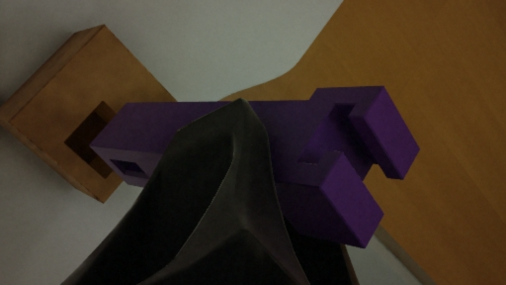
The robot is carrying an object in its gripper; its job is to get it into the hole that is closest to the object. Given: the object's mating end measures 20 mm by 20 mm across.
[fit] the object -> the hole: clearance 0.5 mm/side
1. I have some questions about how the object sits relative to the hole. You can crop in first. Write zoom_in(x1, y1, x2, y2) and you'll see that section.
zoom_in(10, 40, 180, 210)
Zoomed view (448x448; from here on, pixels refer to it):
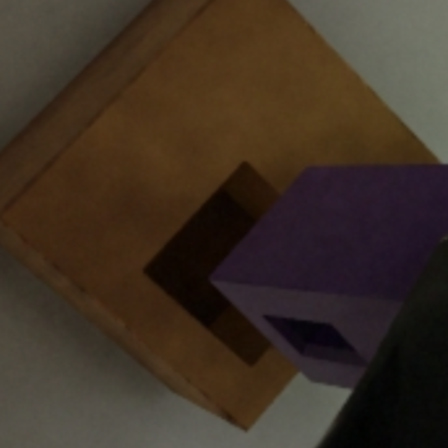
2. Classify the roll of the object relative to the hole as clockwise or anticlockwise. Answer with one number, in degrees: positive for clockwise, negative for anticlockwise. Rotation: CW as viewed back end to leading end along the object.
1.5
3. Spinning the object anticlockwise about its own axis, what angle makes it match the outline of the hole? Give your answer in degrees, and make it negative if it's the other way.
1.5
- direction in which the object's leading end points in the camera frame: [-0.66, -0.04, 0.75]
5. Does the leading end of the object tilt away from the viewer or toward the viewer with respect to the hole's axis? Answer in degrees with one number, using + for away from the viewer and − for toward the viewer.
-8.4
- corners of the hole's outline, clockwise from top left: (244, 159), (347, 259), (251, 368), (141, 270)
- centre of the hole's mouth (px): (248, 264)
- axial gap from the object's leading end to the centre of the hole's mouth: 21.3 mm
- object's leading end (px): (302, 273)
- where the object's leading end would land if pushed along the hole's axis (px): (250, 260)
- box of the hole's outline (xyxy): [141, 159, 347, 368]
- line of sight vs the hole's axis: 18.3°
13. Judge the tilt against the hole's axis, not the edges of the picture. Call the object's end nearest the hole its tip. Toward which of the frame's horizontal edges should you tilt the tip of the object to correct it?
Toward the top edge
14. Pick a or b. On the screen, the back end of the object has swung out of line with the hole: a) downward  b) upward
b
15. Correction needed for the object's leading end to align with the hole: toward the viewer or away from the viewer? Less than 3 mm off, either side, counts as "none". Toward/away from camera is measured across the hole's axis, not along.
none
